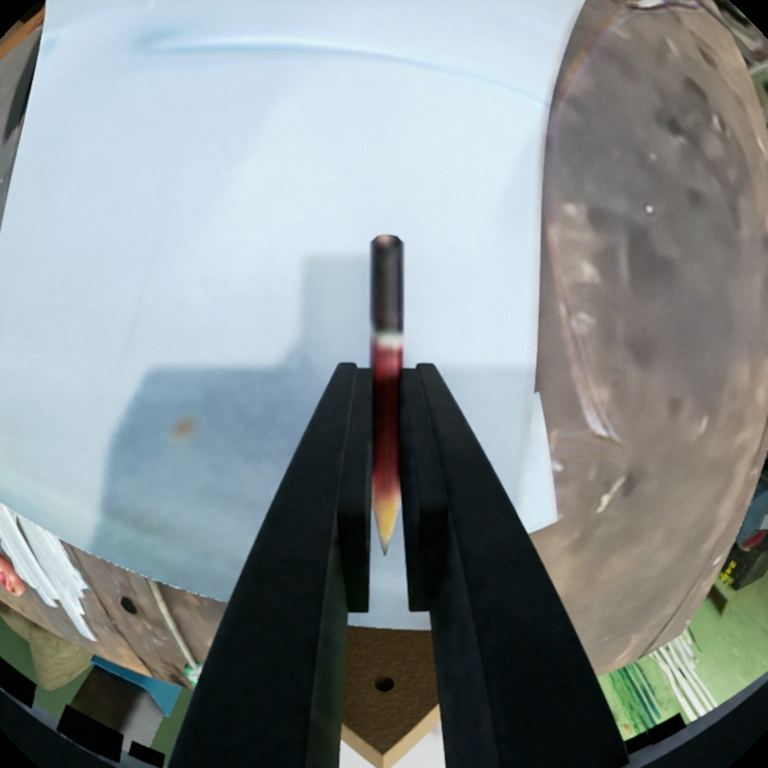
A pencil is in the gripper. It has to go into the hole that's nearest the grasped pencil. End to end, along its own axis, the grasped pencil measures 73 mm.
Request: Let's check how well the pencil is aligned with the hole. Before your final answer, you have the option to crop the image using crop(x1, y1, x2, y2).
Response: crop(220, 380, 560, 720)
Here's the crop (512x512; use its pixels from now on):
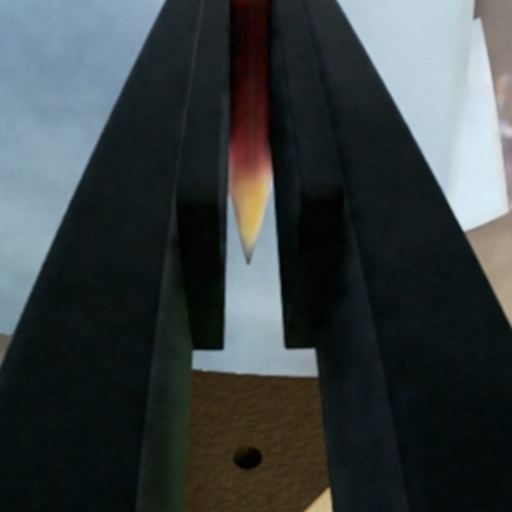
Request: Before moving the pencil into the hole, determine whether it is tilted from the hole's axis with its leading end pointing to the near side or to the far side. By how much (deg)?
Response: near side, 6°
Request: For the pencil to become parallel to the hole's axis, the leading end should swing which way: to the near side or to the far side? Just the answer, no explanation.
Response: far side
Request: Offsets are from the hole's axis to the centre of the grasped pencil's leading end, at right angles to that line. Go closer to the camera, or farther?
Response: Closer.
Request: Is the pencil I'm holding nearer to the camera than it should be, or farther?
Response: It's farther than it should be.
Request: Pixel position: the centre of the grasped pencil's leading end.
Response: (248, 264)
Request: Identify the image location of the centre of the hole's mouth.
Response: (247, 457)
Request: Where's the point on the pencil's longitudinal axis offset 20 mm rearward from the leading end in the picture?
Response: (249, 153)
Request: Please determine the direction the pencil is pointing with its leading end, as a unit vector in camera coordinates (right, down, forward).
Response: [-0.01, 0.99, 0.13]
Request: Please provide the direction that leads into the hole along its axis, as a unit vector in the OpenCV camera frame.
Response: [0.00, 0.97, 0.23]
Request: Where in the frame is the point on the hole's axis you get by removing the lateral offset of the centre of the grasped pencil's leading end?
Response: (246, 270)
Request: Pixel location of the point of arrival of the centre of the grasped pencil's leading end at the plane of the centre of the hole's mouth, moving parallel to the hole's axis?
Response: (248, 452)
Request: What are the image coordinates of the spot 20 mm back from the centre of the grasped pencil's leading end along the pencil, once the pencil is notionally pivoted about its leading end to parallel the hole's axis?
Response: (248, 159)
